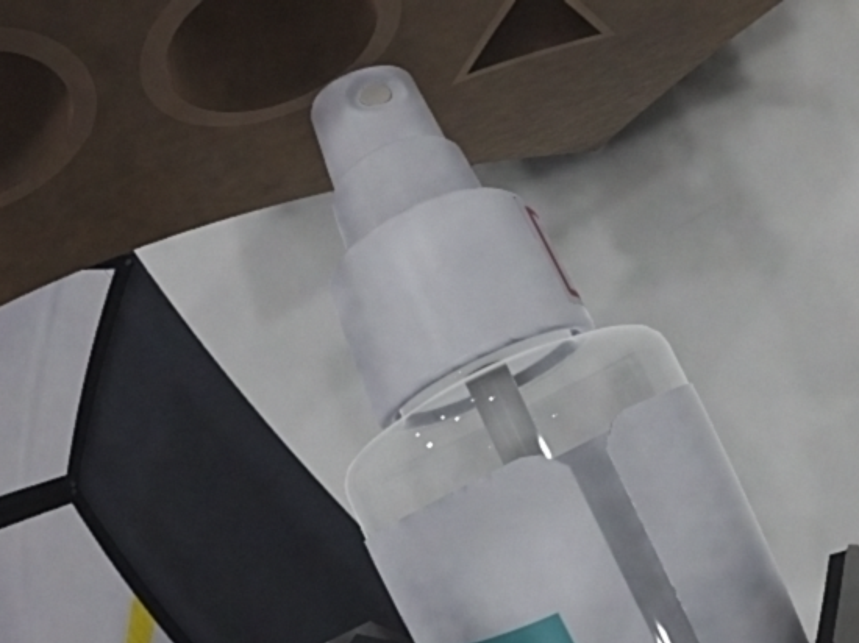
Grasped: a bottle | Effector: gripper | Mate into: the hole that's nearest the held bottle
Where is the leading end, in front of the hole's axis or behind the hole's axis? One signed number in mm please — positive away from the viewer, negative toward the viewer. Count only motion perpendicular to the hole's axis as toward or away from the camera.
+1.7
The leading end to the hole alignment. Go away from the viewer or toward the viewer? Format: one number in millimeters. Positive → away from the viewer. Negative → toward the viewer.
-1.7
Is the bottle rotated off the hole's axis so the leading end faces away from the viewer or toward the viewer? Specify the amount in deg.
8° away
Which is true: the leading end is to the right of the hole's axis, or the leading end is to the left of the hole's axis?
right
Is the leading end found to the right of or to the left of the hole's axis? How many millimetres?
9.8 mm right
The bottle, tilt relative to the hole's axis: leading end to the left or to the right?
left
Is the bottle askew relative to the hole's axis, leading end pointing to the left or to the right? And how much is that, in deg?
3° left
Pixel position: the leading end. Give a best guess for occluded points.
(361, 98)
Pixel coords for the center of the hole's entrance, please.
(272, 45)
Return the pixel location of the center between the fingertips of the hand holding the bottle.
(656, 633)
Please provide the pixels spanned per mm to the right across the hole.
7.0
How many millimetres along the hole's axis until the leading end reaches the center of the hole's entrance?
14.1 mm
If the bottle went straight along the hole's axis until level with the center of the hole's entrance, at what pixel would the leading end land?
(338, 29)
